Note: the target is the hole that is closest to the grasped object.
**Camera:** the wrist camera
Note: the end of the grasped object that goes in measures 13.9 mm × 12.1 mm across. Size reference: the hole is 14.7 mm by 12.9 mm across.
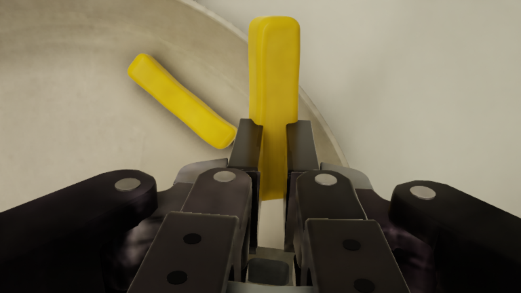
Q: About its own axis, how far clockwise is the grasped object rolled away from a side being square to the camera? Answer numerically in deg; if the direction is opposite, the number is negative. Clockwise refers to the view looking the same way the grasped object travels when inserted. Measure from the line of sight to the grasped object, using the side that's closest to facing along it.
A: -22
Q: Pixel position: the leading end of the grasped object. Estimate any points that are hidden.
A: [269, 196]
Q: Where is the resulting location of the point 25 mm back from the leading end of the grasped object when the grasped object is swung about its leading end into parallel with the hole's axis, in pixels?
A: [281, 122]
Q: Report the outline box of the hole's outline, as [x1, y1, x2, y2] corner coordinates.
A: [245, 257, 289, 285]
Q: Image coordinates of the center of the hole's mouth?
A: [267, 271]
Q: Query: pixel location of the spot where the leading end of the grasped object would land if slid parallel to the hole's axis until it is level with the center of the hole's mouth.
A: [257, 269]
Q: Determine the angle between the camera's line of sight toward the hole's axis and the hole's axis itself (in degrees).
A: 51
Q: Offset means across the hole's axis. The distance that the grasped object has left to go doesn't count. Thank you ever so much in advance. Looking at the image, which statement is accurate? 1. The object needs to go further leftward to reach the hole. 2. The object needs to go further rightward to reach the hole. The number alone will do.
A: 2
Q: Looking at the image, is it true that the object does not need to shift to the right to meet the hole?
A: No
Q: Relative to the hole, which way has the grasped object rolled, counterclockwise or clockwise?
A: Counterclockwise
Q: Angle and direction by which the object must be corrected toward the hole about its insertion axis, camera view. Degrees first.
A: 21° clockwise
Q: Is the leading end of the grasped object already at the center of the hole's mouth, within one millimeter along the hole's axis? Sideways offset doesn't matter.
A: No
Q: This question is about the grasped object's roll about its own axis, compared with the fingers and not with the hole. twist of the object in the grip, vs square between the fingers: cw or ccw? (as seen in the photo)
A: ccw
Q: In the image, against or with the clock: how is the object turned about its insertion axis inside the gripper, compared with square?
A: against the clock
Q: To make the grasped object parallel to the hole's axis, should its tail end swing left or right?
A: Right
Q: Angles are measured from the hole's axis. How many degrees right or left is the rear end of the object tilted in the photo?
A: 7° left.
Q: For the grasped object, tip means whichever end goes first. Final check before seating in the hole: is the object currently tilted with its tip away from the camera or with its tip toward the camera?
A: It is tilted with its tip 6° toward the camera.
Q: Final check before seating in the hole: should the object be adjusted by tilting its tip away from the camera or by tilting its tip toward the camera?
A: It should be adjusted by tilting its tip 6° away from the camera.
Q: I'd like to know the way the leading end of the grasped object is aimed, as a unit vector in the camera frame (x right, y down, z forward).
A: [-0.02, 0.95, 0.31]
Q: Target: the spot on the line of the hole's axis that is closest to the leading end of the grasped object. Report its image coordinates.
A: [280, 198]
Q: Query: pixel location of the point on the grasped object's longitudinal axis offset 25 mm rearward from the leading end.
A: [271, 118]
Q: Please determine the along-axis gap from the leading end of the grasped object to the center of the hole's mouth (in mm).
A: 29
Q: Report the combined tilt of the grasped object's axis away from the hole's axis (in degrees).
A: 9
